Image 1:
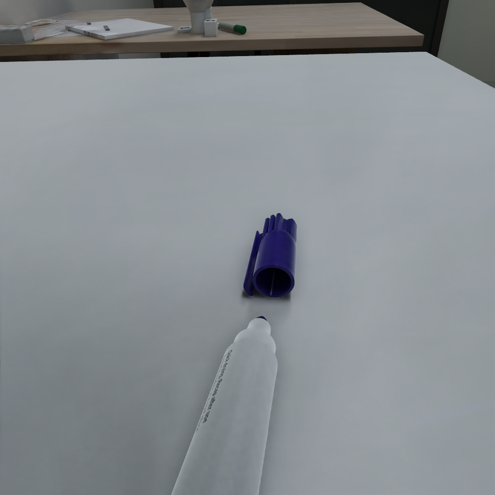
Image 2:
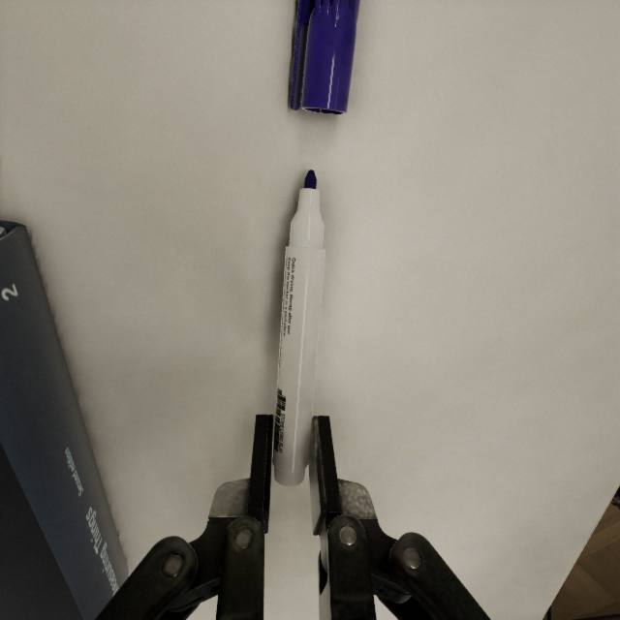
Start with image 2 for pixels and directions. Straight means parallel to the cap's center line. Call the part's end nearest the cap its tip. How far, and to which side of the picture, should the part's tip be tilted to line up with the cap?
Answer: 2° to the right

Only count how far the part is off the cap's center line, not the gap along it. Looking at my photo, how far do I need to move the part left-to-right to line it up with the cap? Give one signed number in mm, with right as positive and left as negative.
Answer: +2.3 mm

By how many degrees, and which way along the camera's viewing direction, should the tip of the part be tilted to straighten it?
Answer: 18° toward the camera

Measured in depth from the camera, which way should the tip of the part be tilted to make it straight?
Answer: Toward the camera

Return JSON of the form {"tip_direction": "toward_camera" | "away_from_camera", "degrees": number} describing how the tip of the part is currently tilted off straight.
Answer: {"tip_direction": "away_from_camera", "degrees": 18}
